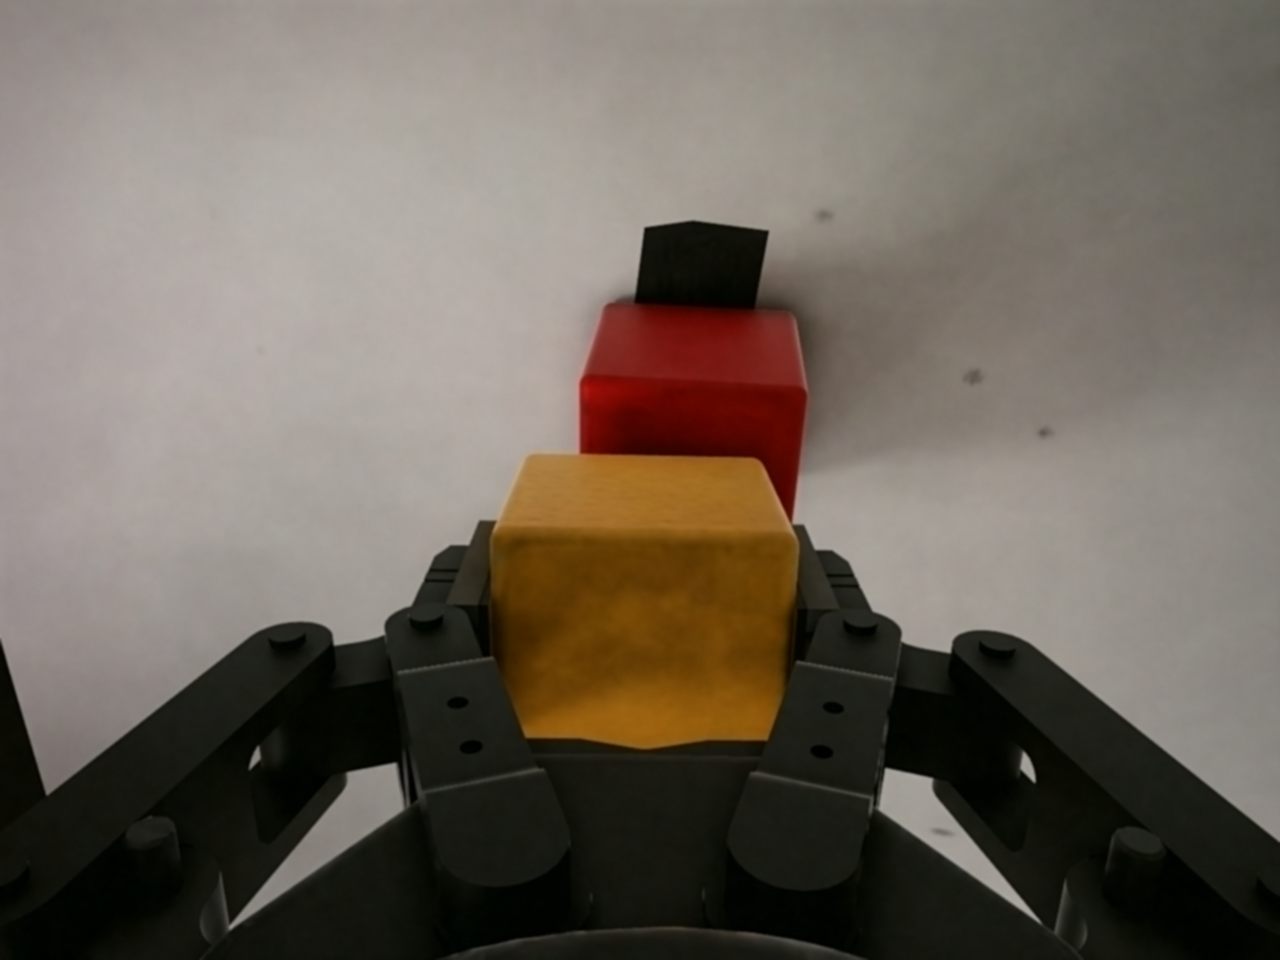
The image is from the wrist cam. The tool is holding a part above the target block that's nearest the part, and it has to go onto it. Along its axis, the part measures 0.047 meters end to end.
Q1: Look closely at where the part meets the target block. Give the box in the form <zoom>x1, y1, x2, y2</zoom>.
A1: <zoom>260, 240, 980, 960</zoom>
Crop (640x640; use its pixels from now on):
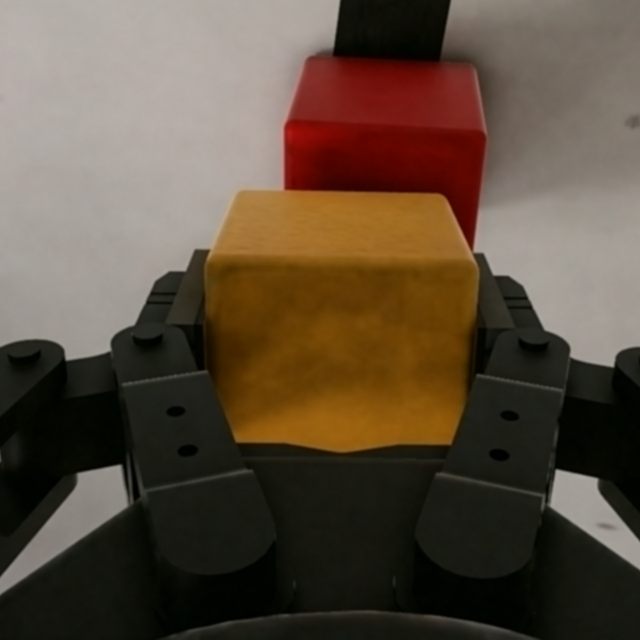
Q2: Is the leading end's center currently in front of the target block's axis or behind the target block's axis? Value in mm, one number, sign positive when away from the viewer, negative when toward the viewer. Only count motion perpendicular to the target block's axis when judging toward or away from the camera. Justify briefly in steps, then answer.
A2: Leading end at [338, 289], target block at [379, 219]
Gap along the axis ≈ 17.2 mm
Pushed straight on, it lands at [343, 249]
Its miss has a component of 33.1 px away from the viewer
Scale that way ≈ 3.52 px/mm
Offset = 33.1 / 3.52 = 9.4 mm
=> +9.4
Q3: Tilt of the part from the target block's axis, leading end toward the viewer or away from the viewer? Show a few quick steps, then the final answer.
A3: If it were straight, the part would be seen about 35° from end-on
It's seen about 21° from end-on
Its back end leans 35 - 21 = 14° toward the viewer, so its leading end points away from the viewer
=> away
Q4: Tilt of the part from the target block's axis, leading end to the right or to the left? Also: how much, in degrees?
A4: 4° left
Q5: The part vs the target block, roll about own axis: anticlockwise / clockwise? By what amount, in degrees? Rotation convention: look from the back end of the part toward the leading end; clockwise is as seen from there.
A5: 1° anticlockwise
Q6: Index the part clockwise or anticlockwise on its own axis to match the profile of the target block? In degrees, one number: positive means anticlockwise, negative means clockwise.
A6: -1
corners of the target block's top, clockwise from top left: [283, 124], [487, 135], [466, 305], [284, 293]
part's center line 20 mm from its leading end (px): [338, 324]
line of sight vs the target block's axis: 30°
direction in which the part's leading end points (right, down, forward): [0.00, -0.28, 0.96]
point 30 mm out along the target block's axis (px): [374, 291]
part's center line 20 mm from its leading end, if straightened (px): [330, 344]
